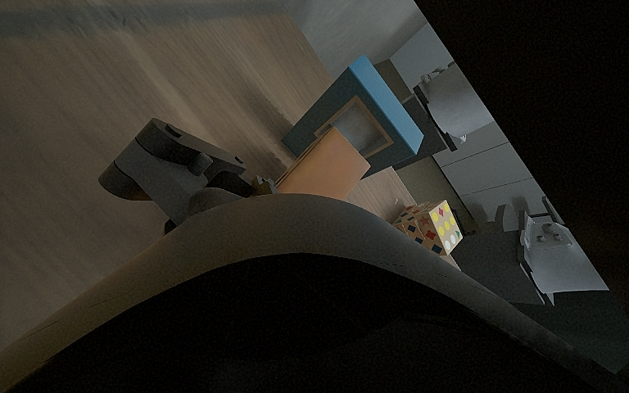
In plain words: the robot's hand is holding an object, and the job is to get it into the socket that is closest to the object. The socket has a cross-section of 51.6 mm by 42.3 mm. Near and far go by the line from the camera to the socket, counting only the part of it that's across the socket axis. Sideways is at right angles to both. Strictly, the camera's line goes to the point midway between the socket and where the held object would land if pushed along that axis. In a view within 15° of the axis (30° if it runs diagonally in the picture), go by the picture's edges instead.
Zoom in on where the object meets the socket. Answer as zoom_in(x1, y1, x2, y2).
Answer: zoom_in(290, 80, 420, 210)
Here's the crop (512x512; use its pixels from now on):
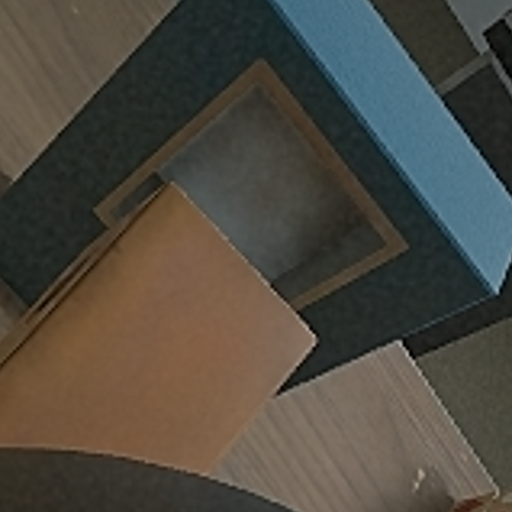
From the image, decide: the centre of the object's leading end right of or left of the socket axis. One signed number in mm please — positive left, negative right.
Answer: -0.3
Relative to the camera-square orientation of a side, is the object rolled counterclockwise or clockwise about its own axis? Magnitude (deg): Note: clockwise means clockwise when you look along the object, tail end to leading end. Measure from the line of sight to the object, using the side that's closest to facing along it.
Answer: Clockwise, 10.5 degrees
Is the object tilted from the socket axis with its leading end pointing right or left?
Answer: Right
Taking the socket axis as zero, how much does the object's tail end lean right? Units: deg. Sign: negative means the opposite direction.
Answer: -3.2
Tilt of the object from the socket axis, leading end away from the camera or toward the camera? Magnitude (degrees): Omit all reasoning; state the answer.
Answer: Toward, 23.5 degrees
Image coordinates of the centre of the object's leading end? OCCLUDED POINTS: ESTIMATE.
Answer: (193, 285)
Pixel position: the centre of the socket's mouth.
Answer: (237, 227)
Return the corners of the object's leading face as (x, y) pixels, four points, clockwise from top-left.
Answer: (90, 243), (173, 176), (322, 338), (208, 365)
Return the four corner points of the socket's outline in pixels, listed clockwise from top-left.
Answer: (108, 212), (258, 79), (388, 245), (220, 341)
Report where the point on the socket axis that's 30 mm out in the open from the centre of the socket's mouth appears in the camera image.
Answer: (178, 302)
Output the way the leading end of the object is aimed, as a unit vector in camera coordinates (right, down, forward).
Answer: [0.64, -0.74, 0.20]
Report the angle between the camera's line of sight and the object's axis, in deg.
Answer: 65.9 degrees
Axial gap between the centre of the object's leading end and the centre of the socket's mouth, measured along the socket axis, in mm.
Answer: 24.1 mm
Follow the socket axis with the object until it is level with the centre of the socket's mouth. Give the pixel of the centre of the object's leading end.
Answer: (239, 226)
